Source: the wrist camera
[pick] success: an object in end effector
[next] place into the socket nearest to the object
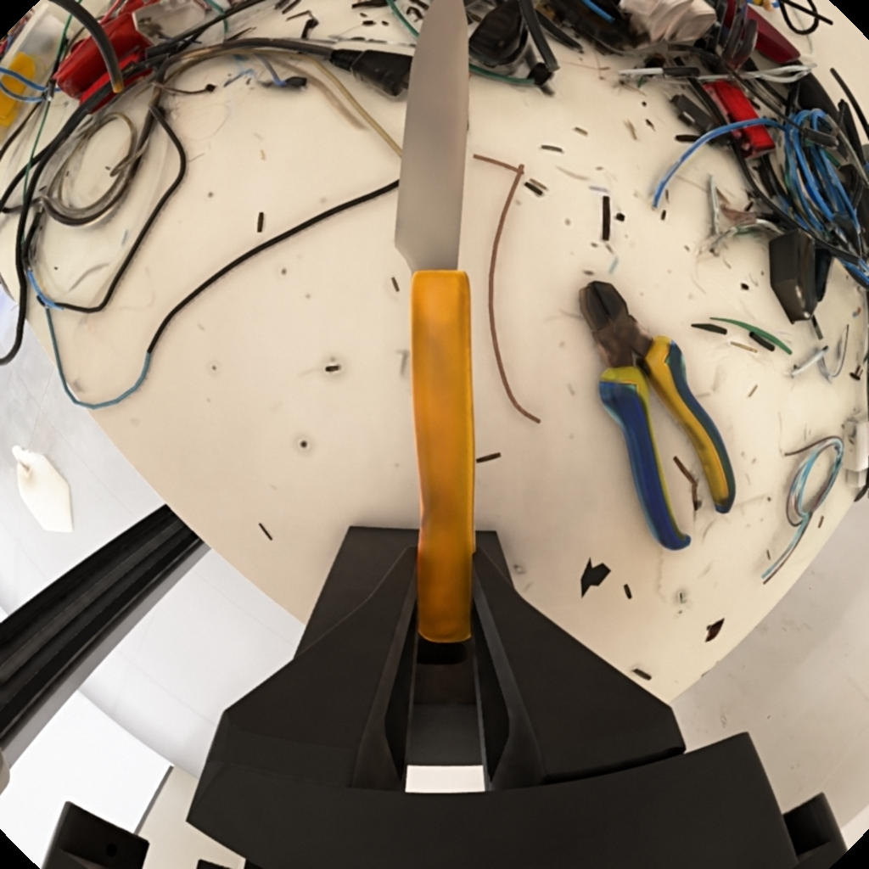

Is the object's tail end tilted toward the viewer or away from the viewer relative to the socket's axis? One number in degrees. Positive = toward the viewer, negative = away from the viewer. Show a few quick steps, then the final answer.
Leading end at (446, 636)
50 mm back along its center line: (445, 485)
If it were straight, that would be at (455, 485)
The difference has a component of 0.3 px toward the viewer
At about 1.34 px/mm, that's 0.3 / 1.34 = 0.2 mm
Its tail end leans asin(0.2 / 50) = 0° that way
Answer: 0

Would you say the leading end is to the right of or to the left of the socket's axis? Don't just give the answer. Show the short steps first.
Leading end at (446, 636), socket at (435, 651)
Gap along the axis ≈ 4.8 mm
Pushed straight in, it lands at (445, 647)
Its miss has a component of 10.1 px to the right
Scale that way ≈ 3.23 px/mm
Offset = 10.1 / 3.23 = 3.1 mm
Answer: Right

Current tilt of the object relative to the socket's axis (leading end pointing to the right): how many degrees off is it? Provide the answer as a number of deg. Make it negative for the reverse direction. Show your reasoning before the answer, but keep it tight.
Leading end at (446, 636)
50 mm back along its center line: (445, 485)
If it were straight, that would be at (455, 485)
The difference has a component of 10.5 px to the left
At about 3.94 px/mm, that's 10.5 / 3.94 = 2.7 mm
Its tail end leans asin(2.7 / 50) = 3° that way, so its leading end points to the right
Answer: 3

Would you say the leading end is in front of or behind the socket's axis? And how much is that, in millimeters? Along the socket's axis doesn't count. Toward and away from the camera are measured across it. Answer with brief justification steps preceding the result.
Leading end at (446, 636), socket at (435, 651)
Gap along the axis ≈ 4.8 mm
Pushed straight in, it lands at (445, 647)
Its miss has a component of 4.4 px away from the viewer
Scale that way ≈ 2.11 px/mm
Offset = 4.4 / 2.11 = 2.1 mm
Answer: Behind, 2.1 mm
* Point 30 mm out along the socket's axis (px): (439, 572)
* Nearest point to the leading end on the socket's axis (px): (435, 640)
